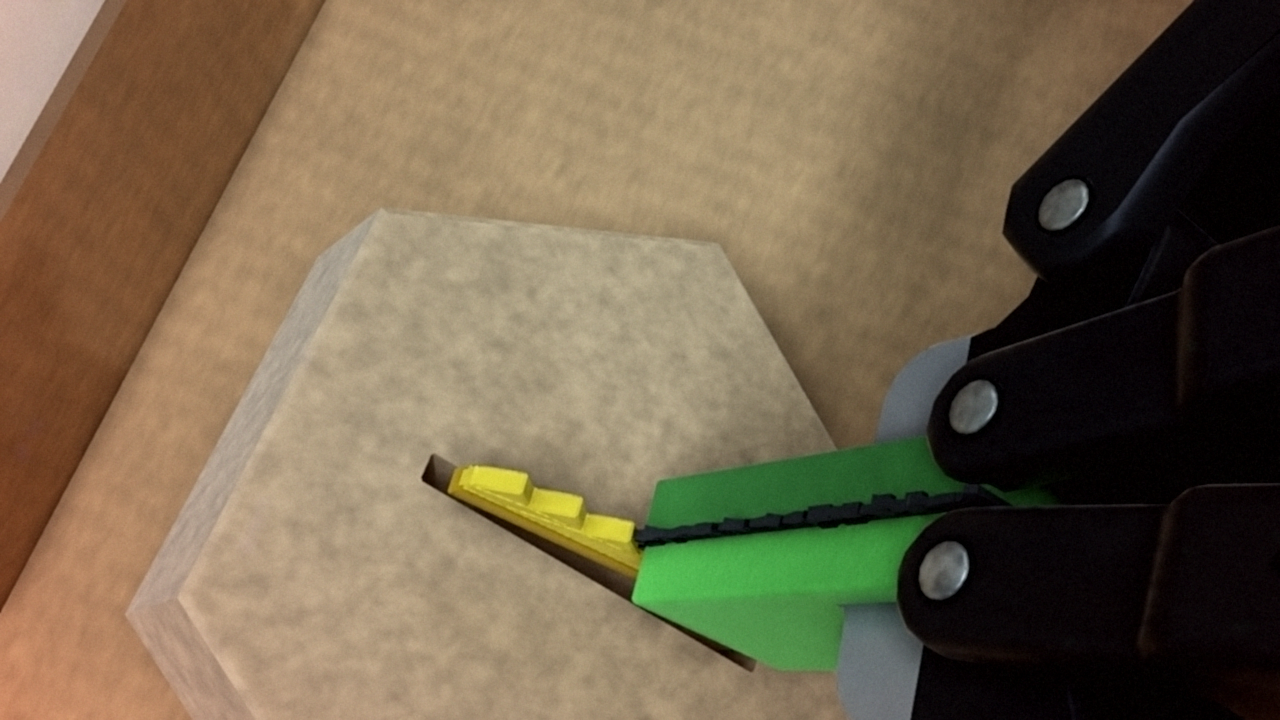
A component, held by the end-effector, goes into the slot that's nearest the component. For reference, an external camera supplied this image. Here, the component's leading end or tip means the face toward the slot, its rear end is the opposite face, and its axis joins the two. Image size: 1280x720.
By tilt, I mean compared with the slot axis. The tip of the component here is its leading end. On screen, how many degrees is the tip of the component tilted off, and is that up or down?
3°, up
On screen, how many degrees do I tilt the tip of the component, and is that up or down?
3°, down
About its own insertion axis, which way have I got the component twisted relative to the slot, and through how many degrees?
Counterclockwise, through 6 degrees.
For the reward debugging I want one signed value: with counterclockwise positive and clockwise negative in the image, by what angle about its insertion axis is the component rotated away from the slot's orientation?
6°
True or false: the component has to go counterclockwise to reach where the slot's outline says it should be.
False.
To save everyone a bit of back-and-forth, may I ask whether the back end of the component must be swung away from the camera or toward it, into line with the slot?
Toward
